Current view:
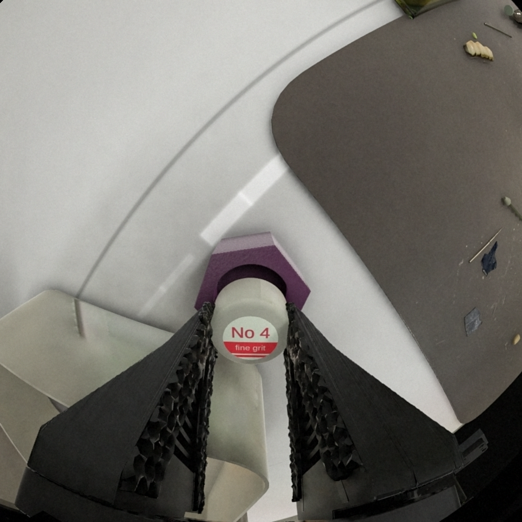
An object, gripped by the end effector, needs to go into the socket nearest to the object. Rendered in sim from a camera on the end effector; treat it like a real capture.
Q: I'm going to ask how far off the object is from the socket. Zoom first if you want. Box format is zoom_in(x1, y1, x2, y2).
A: zoom_in(190, 220, 340, 370)
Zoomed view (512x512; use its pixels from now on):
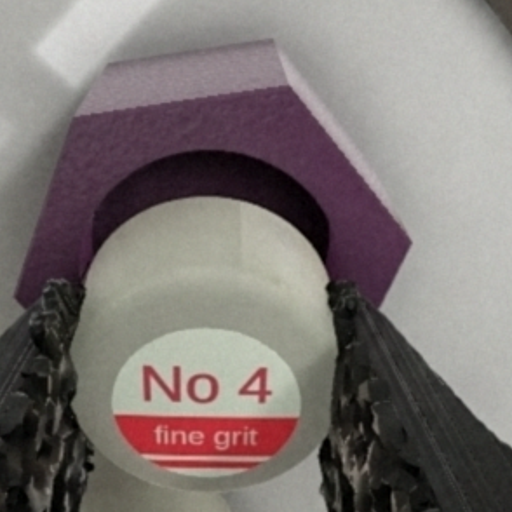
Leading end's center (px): (207, 309)
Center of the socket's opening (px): (209, 274)
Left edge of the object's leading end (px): (84, 304)
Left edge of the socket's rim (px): (79, 270)
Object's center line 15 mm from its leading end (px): (205, 380)
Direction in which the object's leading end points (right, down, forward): [-0.02, -0.34, 0.94]
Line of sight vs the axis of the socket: 25°
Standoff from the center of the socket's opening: 2.6 mm
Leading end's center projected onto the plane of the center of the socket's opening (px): (207, 299)
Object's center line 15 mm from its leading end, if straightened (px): (205, 373)
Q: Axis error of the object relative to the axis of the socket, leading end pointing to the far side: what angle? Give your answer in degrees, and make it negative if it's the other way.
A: -4
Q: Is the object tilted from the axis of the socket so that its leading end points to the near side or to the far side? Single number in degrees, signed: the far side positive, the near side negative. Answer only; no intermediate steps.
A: -4
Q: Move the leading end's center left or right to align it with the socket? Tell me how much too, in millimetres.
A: Right, 0.1 mm
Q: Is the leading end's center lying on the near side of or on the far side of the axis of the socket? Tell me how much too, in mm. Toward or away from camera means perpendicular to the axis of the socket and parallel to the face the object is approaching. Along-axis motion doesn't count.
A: Far side, 3.4 mm
